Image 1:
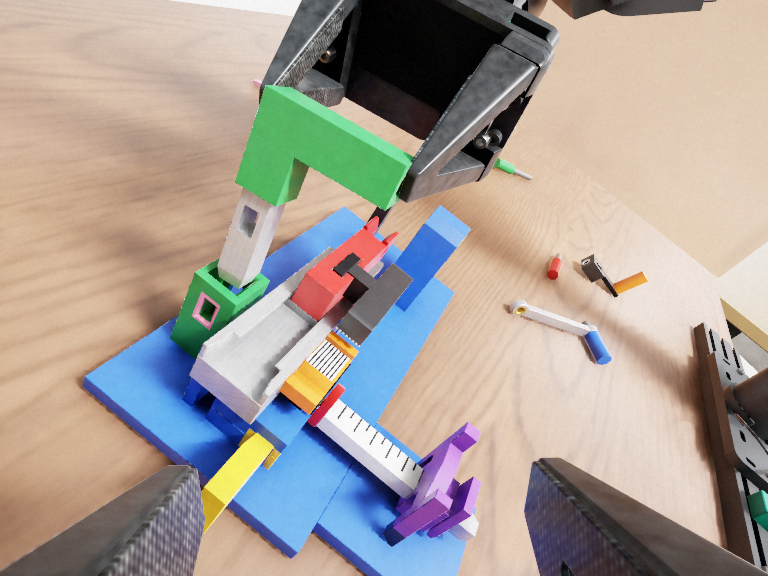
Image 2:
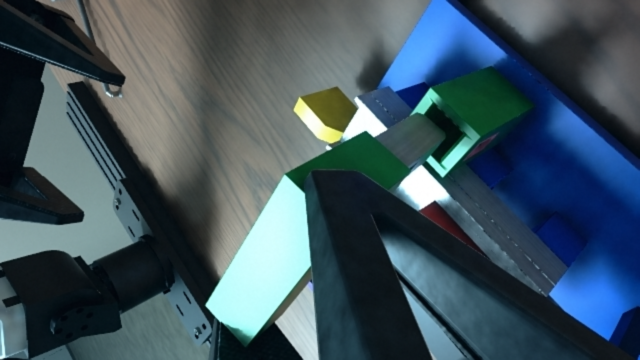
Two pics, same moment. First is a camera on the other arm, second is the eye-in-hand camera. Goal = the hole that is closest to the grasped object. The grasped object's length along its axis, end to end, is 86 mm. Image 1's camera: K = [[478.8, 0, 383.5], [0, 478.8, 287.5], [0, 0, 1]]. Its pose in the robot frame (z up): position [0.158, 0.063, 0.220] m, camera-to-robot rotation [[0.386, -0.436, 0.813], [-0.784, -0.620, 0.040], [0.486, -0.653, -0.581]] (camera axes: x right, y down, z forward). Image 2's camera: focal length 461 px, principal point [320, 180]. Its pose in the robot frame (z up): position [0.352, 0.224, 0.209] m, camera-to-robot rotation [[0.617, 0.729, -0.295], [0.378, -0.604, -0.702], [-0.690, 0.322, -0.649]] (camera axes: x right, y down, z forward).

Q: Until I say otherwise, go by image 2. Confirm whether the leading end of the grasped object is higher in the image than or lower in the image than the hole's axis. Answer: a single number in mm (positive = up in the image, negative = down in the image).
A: 1.7

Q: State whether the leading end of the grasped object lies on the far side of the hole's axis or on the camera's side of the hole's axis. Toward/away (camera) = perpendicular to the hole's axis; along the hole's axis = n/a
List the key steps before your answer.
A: Image 2: leading end at [426, 133], hole at [436, 133]
Image 1: leading end at [235, 279], hole at [234, 276]
Let g be the gap along the axis, d the offset away from image 2's camera, and s the offset downward in image 2
s ≈ -1.7 mm
In image 2 it looks 3.5 mm out along the axis: 0.56 g + 0.83 d + 0.01 s = 3.5
In image 1 it looks -1.0 mm out along the axis: 0.73 g - 0.48 d + 0.49 s = -1.0
Solving: g = 1.8 mm, d = 3.0 mm
Answer: Far side

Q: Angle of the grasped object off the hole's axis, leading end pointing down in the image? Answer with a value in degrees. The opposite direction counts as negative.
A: -4

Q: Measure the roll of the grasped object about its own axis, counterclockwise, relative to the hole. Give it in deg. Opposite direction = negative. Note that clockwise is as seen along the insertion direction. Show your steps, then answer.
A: Across its leading end, its midline runs from [414, 124] to [437, 143]
Matched to the hole, that would run from [414, 123] to [437, 144]
So it's rolled about 1° counterclockwise
Answer: 1

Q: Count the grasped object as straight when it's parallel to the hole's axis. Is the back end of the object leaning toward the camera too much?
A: Yes

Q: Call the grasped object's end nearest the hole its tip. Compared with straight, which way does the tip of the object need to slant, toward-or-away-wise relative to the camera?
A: Toward the camera
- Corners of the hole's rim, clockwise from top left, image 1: [208, 272], [232, 258], [258, 279], [236, 295]
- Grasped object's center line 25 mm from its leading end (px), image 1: [251, 233]
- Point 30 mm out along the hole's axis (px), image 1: [255, 229]
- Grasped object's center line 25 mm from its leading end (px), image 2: [399, 152]
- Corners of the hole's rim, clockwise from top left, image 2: [433, 103], [465, 134], [439, 163], [410, 133]
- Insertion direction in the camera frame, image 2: [0.69, -0.32, 0.65]
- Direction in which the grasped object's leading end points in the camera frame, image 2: [0.54, -0.33, 0.77]
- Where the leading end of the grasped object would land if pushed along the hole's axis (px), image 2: [428, 132]
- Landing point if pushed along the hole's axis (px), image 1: [234, 281]

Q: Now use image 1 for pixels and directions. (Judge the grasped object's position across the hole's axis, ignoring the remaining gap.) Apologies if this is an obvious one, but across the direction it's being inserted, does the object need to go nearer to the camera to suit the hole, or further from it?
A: further

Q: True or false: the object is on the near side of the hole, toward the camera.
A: True
